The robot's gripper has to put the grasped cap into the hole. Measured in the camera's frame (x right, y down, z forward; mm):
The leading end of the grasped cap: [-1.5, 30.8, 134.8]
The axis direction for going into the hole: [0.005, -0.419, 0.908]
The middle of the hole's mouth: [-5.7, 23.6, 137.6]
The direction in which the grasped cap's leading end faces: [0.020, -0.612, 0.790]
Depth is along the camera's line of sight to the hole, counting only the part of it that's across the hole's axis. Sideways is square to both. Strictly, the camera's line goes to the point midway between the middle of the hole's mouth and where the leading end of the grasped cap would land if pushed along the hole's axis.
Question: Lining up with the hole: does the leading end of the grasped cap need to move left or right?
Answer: Left
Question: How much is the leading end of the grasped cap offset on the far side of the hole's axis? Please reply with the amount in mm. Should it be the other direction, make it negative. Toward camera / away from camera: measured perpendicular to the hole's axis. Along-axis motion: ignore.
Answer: 5
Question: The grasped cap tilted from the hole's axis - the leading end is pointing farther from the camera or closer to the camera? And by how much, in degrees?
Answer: Closer, 13 degrees
